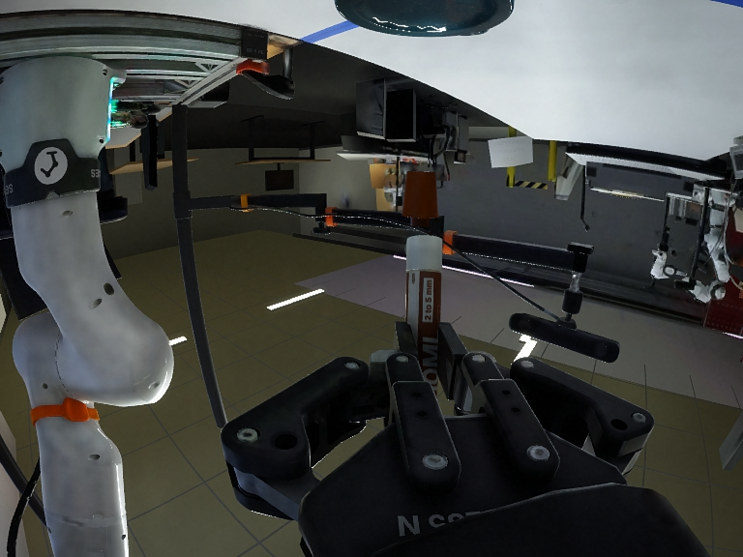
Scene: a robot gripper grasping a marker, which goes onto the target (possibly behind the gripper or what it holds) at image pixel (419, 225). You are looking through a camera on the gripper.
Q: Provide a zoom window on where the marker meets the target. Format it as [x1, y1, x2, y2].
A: [360, 210, 460, 310]
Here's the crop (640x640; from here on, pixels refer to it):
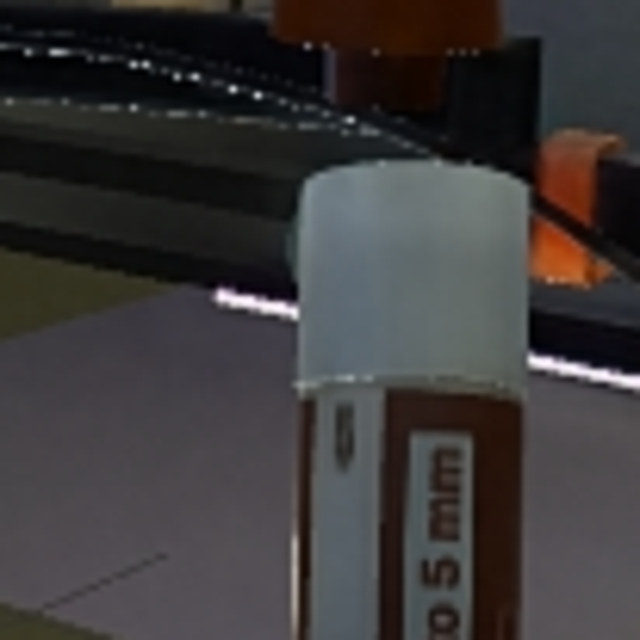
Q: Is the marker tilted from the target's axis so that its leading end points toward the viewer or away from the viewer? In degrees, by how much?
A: away, 25 degrees
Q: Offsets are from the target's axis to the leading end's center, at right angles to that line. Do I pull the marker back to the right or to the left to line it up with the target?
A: left
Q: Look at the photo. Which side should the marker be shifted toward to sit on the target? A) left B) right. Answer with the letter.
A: A
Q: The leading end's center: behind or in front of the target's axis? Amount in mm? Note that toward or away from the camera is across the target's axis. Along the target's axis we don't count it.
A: Can't tell exactly from this view: probably between 9.0 mm in front and 6.0 mm behind. I'd look again from closer, or from another side.
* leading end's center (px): (415, 187)
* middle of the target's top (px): (384, 102)
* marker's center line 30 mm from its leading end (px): (408, 568)
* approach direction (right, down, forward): [0.00, -0.95, -0.30]
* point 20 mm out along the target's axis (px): (376, 340)
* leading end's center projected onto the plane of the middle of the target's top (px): (418, 114)
